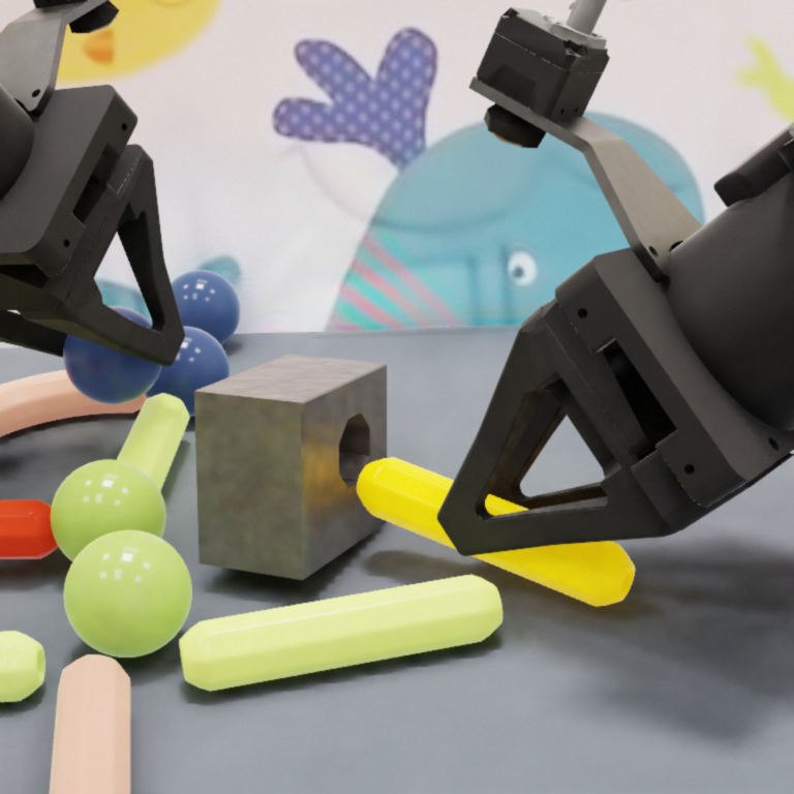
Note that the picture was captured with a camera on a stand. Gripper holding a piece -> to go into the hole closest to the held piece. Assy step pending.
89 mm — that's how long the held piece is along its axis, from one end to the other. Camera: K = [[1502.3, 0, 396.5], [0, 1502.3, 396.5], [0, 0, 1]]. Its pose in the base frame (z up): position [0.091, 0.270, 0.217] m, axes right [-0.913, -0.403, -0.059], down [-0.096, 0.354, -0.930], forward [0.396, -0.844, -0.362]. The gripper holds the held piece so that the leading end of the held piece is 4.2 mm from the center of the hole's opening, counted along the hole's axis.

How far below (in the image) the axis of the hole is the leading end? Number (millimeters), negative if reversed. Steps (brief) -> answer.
Leading end at (365, 479), hole at (354, 450)
Gap along the axis ≈ 4.2 mm
Pushed straight in, it lands at (353, 477)
Its miss has a component of 27.2 px down in the image
Scale that way ≈ 3.23 px/mm
Offset = 27.2 / 3.23 = 8.4 mm
So: 8.4
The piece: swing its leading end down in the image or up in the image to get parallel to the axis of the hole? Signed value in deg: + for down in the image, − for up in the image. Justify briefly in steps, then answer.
Leading end at (365, 479)
50 mm back along its center line: (507, 535)
If it were straight, that would be at (518, 499)
The difference has a component of 37.6 px down in the image
At about 3.4 px/mm, that's 37.6 / 3.4 = 11.1 mm
Its back end leans asin(11.1 / 50) = 13° that way, so its leading end points up in the image
So: 13
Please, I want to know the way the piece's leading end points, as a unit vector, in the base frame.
[0.97, -0.14, 0.18]
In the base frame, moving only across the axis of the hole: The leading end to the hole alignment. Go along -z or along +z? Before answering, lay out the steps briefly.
Move down in the image ≈ -8.4 mm, along [0.00, 0.44, -0.90]
Move farther from the camera ≈ -1.7 mm, along [0.00, -0.90, -0.44]
z: -8.4 × -0.9 + -1.7 × -0.44 = 8.3 mm
So: +z
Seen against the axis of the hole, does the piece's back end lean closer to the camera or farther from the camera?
Closer
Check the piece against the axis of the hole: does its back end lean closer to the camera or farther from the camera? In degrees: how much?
3° closer
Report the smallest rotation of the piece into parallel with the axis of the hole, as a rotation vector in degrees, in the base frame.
[0, 10, 8]
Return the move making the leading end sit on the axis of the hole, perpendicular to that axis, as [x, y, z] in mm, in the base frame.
[0.0, -2.2, 8.3]
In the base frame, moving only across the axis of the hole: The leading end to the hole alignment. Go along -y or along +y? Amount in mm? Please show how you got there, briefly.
Move down in the image ≈ -8.4 mm, along [0.00, 0.44, -0.90]
Move farther from the camera ≈ -1.7 mm, along [0.00, -0.90, -0.44]
y: -8.4 × 0.44 + -1.7 × -0.9 = -2.2 mm
So: 2.2 mm -y
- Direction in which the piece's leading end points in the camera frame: [-0.84, -0.31, 0.44]
